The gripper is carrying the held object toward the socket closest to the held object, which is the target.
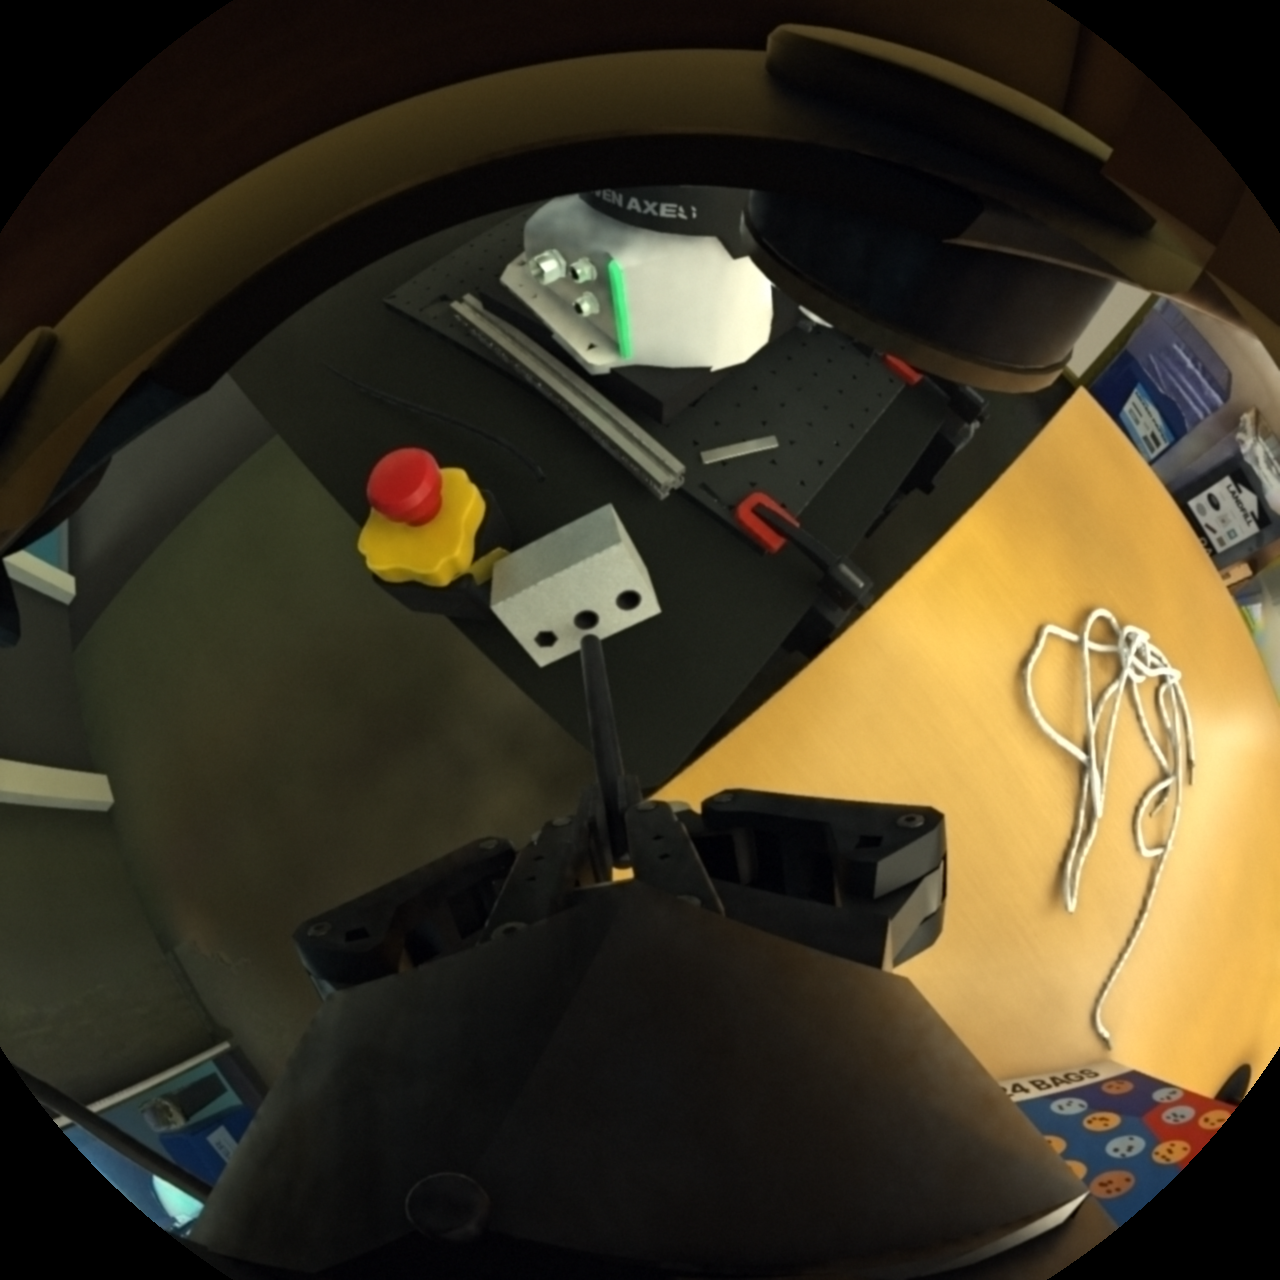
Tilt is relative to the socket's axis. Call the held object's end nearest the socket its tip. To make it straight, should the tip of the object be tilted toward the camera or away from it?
The tip should be tilted 7° toward the camera.
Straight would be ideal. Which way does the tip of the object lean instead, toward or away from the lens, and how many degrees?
Away from the lens, 7°
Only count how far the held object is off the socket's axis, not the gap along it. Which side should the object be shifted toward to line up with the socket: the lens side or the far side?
the lens side
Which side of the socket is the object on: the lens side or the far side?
the far side
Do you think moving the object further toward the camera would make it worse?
No
